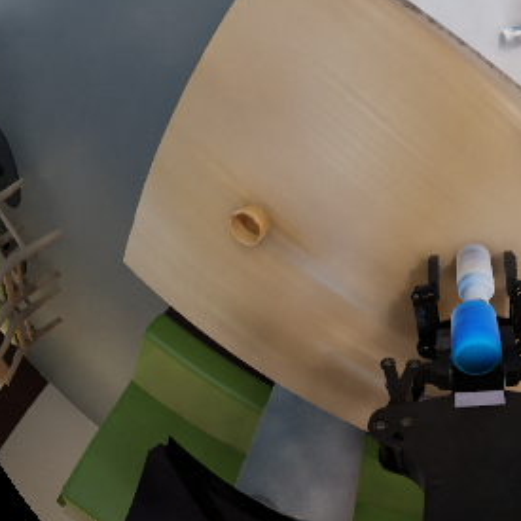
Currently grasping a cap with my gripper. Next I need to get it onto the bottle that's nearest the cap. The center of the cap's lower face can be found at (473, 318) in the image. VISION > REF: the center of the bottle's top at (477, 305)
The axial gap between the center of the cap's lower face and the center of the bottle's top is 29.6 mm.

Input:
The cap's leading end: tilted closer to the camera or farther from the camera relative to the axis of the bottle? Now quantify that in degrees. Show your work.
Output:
If it were straight, the cap would be seen about 43° from end-on
It's seen about 34° from end-on
Its tail end leans 43 - 34 = 9° closer to the camera, so its leading end points farther from the camera
Answer: 9 degrees farther
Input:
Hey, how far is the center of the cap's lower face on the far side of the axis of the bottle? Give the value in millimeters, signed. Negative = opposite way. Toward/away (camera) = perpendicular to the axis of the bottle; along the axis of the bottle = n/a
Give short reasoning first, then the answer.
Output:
Leading end at (473, 318), bottle at (477, 305)
Gap along the axis ≈ 29.6 mm
Pushed straight on, it lands at (471, 287)
Its miss has a component of 18.5 px closer to the camera
Scale that way ≈ 1.16 px/mm
Offset = 18.5 / 1.16 = 15.9 mm
Answer: -15.9
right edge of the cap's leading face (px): (495, 316)
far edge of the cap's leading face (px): (475, 335)
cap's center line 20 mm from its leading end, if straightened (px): (475, 342)
